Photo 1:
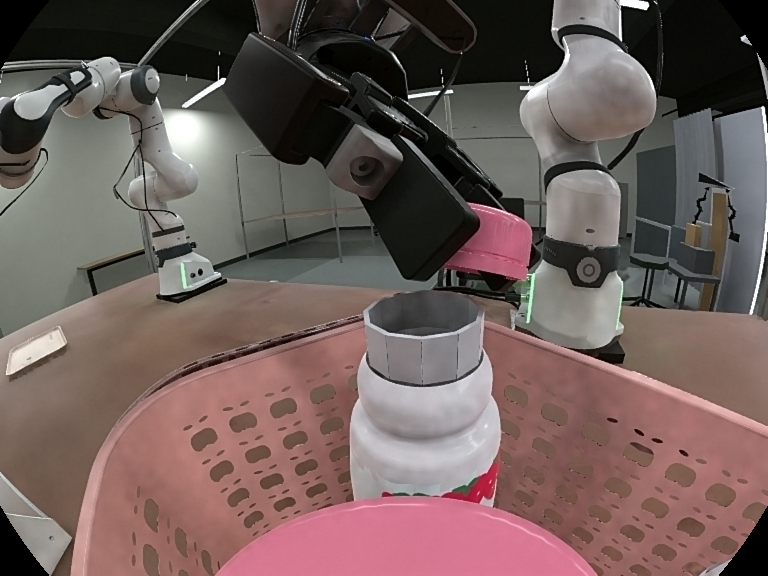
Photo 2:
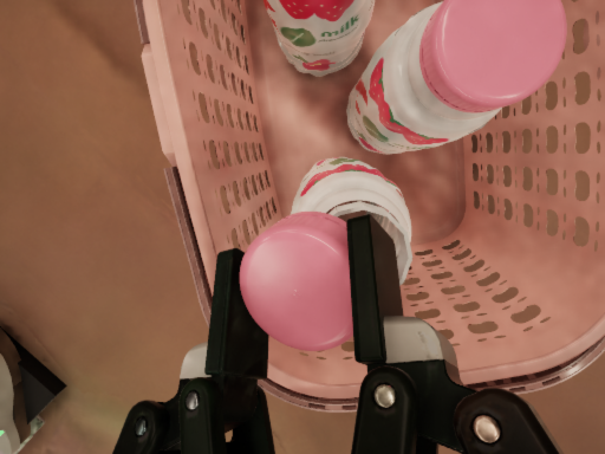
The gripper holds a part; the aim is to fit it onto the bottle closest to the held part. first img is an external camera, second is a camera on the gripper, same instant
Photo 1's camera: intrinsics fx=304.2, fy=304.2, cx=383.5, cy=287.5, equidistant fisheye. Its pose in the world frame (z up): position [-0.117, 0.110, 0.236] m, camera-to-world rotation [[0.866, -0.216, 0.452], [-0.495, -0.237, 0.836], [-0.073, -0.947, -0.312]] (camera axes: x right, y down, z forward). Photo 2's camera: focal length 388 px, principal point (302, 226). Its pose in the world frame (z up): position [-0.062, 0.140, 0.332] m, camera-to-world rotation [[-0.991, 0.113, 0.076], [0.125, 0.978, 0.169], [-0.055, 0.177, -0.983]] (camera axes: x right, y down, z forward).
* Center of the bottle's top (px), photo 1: (423, 309)
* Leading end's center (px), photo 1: (461, 269)
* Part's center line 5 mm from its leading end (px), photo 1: (463, 253)
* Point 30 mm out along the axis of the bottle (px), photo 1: (418, 200)
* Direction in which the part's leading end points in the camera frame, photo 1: [-0.17, 0.98, 0.07]
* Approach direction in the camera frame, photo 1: [0.07, 0.95, 0.31]
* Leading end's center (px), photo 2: (315, 271)
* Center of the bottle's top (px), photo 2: (361, 256)
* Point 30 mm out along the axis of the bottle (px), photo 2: (371, 284)
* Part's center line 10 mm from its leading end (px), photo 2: (304, 284)
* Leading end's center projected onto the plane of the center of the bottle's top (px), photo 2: (316, 264)
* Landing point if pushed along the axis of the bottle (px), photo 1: (460, 296)
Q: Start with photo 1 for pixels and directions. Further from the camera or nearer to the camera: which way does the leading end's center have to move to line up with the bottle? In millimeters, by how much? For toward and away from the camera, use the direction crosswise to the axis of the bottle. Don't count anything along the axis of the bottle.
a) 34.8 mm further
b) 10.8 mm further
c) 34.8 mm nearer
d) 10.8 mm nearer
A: d
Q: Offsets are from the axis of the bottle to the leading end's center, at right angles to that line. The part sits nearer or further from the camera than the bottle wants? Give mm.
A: Further, 10.8 mm.
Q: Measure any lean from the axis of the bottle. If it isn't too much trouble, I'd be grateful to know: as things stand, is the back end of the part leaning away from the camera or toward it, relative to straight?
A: Away
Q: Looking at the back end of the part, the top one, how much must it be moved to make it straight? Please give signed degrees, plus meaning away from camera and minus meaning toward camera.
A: -16.5°
